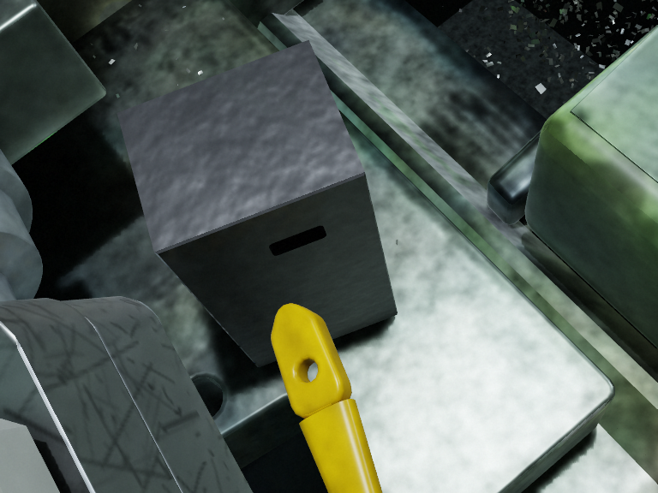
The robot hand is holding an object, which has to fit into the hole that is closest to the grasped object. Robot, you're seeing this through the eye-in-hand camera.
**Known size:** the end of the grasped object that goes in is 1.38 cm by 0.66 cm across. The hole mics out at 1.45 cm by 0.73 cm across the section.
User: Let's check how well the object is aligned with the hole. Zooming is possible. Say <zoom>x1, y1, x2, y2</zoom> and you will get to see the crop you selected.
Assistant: <zoom>120, 113, 500, 493</zoom>
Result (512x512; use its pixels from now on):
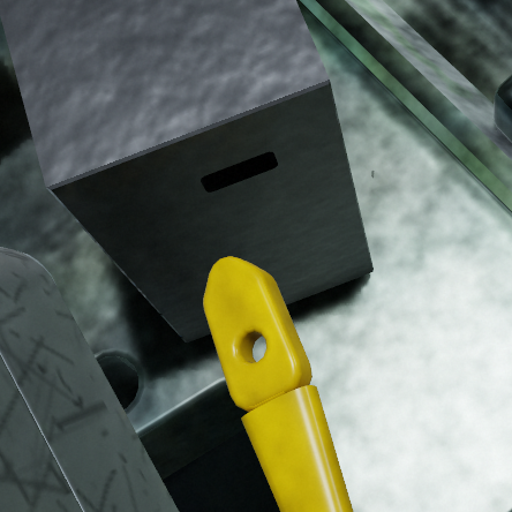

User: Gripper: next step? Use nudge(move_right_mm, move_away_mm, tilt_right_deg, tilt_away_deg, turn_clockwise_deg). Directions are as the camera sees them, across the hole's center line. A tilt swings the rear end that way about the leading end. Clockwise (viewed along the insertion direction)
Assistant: nudge(7.4, 1.7, -1, 0, 19)

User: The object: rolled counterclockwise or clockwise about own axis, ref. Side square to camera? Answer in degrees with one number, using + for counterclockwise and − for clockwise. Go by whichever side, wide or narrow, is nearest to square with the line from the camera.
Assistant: 24
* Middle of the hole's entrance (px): (239, 172)
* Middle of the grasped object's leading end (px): (227, 260)
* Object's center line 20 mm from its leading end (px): (264, 363)
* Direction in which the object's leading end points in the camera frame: [-0.34, -0.84, 0.42]

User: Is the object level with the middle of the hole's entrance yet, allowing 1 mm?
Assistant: No
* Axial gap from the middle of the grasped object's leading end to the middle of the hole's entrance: 17 mm
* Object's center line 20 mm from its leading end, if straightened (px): (262, 364)
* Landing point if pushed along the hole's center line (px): (200, 181)
